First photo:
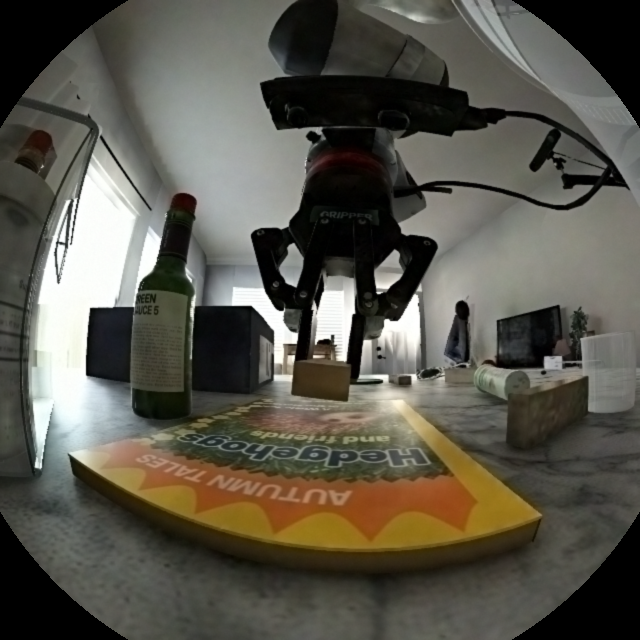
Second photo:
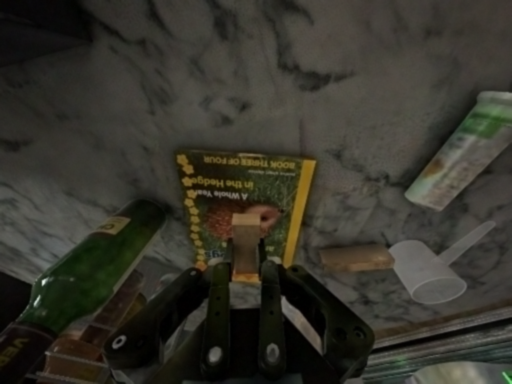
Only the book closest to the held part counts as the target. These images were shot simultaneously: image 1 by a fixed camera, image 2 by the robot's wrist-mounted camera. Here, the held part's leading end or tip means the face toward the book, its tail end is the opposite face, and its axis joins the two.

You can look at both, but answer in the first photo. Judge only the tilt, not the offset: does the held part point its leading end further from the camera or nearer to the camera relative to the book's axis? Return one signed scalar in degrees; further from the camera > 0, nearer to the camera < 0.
2

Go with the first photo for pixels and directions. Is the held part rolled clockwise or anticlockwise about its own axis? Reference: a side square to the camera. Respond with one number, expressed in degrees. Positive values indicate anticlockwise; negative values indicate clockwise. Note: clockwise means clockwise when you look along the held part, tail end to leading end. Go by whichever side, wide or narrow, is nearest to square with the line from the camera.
-5

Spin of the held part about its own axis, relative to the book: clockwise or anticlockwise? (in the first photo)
anticlockwise

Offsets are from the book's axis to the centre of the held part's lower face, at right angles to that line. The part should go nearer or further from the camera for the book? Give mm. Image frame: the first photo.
Nearer, 10.2 mm.

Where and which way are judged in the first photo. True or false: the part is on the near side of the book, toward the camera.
False

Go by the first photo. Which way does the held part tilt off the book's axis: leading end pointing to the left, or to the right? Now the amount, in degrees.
left, 6°

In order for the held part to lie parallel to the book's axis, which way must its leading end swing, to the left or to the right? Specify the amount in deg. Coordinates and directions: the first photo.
right, 6°
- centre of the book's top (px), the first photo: (313, 426)
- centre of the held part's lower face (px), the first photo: (327, 388)
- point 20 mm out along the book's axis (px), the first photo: (313, 390)
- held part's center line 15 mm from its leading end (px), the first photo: (329, 362)
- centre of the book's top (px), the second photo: (243, 233)
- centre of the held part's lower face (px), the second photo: (246, 240)
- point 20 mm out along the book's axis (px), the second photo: (240, 246)
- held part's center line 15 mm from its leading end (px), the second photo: (246, 252)
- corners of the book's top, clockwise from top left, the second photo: (173, 150), (317, 160), (286, 285), (198, 277)
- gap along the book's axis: 0.0203 m
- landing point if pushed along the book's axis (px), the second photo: (248, 227)
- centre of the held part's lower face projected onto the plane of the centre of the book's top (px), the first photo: (327, 422)

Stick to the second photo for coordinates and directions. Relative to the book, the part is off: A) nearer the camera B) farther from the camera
A

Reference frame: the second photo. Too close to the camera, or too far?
Too close.

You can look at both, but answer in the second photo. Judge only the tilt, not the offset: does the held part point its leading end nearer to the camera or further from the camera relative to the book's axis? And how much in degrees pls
nearer, 1°
